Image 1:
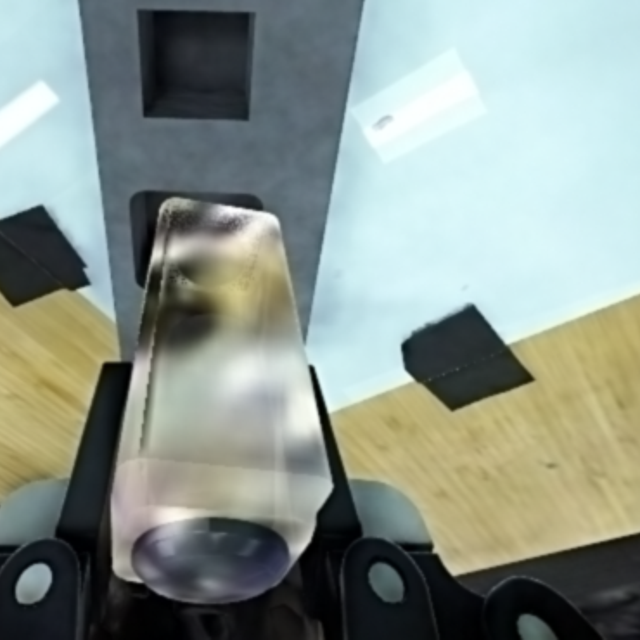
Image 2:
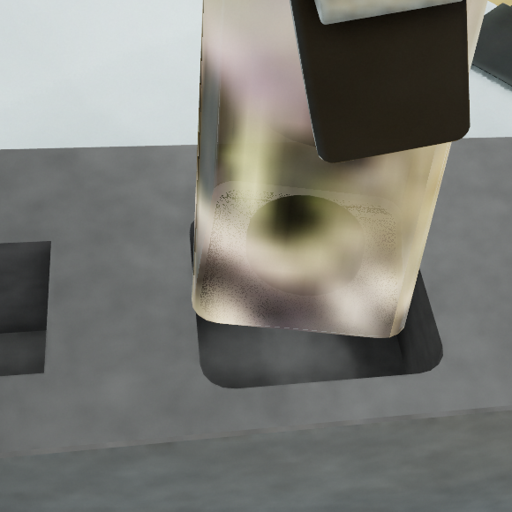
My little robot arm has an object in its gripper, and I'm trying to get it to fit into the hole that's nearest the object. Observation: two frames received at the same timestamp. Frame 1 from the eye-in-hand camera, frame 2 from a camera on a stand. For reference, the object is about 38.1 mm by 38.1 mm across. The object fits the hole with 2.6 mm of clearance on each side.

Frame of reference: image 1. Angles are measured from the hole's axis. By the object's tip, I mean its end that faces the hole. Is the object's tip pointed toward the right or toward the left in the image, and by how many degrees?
Toward the left, 2°

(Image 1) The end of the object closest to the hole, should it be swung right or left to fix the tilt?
It should be swung right.

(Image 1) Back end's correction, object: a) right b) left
b

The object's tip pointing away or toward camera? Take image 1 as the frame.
toward

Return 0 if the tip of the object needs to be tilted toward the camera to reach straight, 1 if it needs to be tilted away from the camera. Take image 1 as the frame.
1

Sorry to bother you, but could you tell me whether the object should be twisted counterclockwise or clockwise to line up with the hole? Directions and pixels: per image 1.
Counterclockwise

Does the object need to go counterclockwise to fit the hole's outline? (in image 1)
Yes

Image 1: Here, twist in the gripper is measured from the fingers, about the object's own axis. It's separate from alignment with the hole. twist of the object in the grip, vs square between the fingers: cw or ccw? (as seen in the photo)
cw

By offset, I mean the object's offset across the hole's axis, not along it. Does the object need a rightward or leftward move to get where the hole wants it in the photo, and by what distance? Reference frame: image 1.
Leftward, 5 mm

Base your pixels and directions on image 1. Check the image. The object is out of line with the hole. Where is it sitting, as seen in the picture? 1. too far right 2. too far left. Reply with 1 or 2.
1

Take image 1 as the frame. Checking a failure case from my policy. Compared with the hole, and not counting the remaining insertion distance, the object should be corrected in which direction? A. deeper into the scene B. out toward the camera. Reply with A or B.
A

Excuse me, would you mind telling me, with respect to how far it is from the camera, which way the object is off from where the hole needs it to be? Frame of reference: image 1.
Too near the camera

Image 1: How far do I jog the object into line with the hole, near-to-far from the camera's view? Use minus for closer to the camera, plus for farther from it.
+1 mm
